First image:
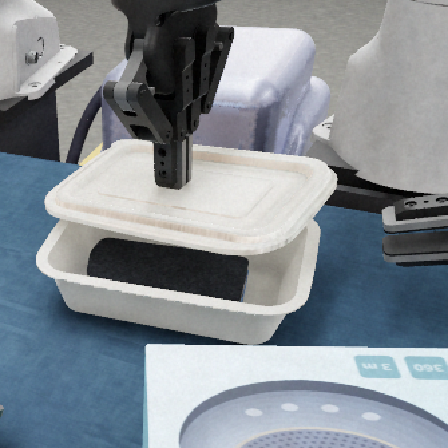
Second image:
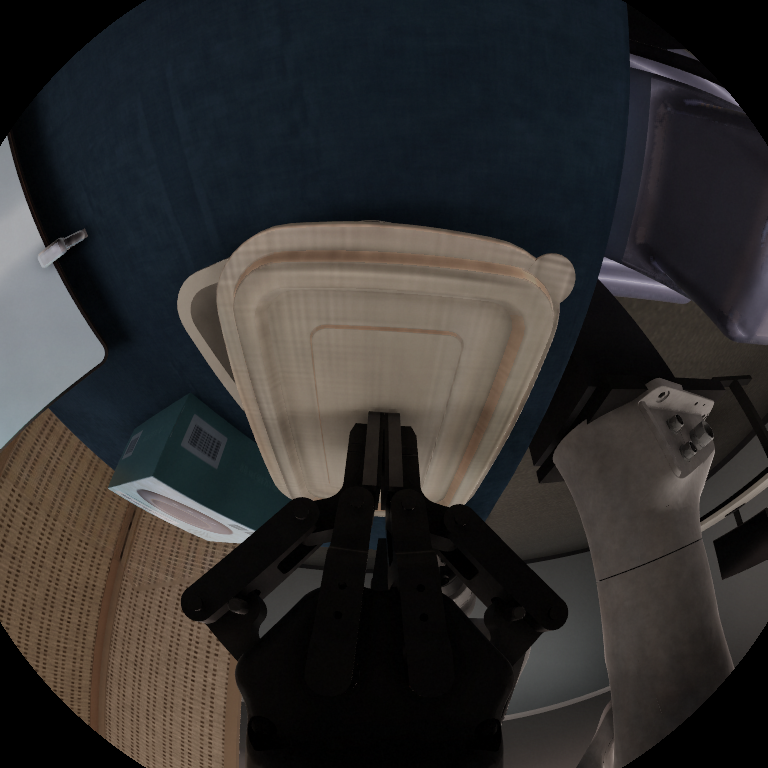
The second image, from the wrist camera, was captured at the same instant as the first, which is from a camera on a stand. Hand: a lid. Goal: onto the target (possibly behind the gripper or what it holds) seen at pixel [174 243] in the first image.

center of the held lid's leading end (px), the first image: (181, 192)
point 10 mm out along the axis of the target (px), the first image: (175, 231)
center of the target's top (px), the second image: (332, 397)
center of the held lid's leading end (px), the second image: (378, 426)
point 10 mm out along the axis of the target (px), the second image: (329, 411)
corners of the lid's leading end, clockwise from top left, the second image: (203, 228), (580, 256), (461, 511), (283, 500)
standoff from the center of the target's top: 25.1 mm
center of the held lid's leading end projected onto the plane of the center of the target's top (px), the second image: (380, 387)
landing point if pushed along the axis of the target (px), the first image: (179, 221)
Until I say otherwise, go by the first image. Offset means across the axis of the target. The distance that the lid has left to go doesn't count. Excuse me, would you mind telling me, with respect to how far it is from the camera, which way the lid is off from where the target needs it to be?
Too far from the camera
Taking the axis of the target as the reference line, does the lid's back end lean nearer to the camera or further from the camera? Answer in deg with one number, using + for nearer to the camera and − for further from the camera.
-2
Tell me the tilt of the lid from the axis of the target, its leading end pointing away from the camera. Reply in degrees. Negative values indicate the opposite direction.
-2
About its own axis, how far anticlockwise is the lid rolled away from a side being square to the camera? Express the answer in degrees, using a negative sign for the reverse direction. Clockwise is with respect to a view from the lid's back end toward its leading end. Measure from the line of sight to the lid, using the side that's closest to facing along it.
-30
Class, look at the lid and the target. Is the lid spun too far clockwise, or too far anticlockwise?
clockwise
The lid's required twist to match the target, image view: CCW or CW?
CCW
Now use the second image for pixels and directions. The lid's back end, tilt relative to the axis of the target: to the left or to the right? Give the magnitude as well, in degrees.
1° left
